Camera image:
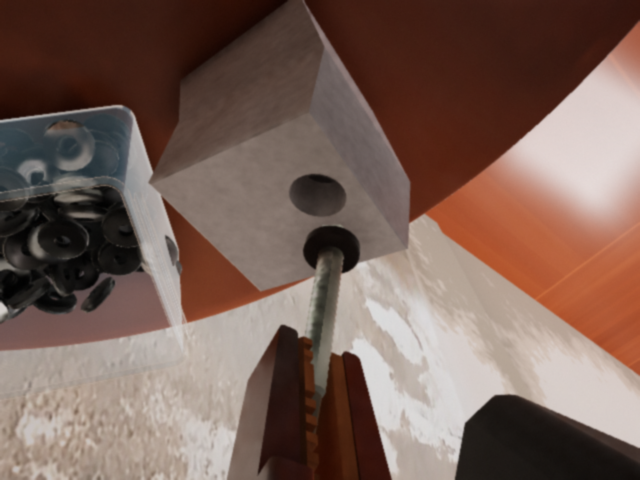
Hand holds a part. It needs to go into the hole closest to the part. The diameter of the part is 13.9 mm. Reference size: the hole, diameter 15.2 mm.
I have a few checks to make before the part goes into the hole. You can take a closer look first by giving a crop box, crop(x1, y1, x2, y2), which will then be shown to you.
crop(170, 90, 510, 430)
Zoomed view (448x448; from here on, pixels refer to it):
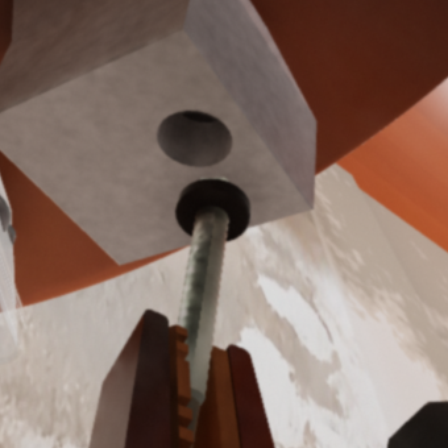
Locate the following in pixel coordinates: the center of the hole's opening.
[194, 139]
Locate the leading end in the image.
[215, 192]
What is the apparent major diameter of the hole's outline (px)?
77 px
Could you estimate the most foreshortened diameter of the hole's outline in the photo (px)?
55 px
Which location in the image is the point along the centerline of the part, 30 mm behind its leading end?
[197, 316]
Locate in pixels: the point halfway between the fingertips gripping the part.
[176, 368]
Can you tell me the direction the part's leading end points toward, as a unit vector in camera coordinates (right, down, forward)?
[0.12, -0.67, 0.73]
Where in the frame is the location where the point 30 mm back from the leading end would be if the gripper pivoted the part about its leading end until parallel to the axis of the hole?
[195, 327]
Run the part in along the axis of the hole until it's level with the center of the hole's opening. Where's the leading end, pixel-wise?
[222, 151]
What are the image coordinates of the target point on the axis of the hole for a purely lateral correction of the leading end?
[186, 181]
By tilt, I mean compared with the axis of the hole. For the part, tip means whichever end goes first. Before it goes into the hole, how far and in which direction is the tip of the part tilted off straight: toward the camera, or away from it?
6° away from the camera
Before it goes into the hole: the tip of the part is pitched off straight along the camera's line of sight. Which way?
Away from the lens
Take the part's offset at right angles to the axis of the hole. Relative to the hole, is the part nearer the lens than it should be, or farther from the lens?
Farther
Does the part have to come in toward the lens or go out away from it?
in
